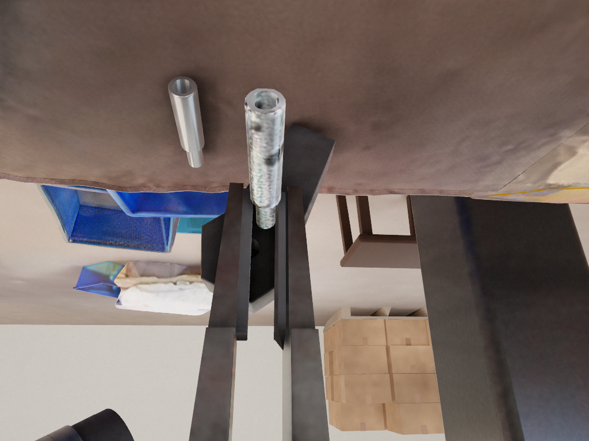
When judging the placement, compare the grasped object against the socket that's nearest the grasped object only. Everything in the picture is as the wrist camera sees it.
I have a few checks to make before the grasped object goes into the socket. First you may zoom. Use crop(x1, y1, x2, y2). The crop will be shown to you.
crop(180, 150, 330, 300)
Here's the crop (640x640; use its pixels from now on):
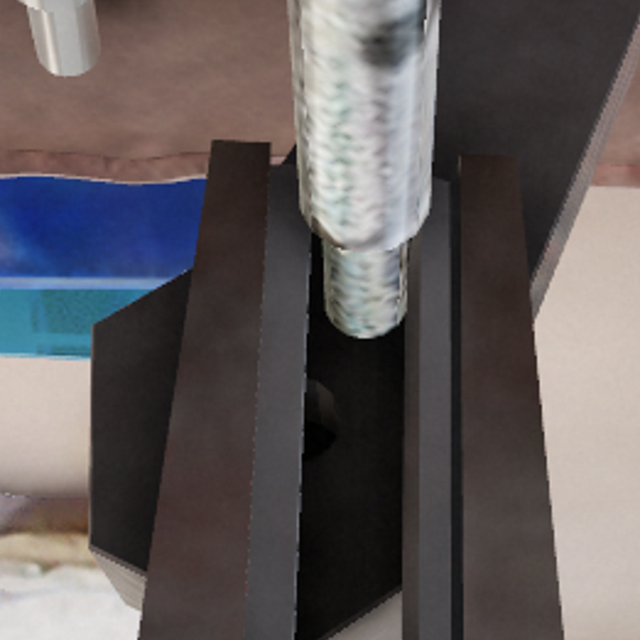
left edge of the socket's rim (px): (247, 424)
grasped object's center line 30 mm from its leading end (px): (364, 44)
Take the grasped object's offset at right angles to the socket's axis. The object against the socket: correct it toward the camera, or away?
toward the camera
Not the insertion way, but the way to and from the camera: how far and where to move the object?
6.8 mm closer to the camera
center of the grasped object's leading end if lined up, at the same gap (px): (290, 399)
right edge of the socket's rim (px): (340, 414)
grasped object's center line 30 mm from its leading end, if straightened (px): (357, 107)
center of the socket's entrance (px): (294, 419)
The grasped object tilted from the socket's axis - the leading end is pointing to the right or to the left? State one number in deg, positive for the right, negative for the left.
-1.7
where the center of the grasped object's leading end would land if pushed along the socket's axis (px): (366, 329)
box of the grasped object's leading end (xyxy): [326, 273, 405, 342]
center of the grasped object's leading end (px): (366, 307)
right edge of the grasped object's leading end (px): (406, 303)
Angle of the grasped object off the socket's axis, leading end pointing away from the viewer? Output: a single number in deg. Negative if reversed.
-8.7
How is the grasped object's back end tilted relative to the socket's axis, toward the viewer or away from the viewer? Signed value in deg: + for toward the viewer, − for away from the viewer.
-8.7
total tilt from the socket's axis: 8.9°
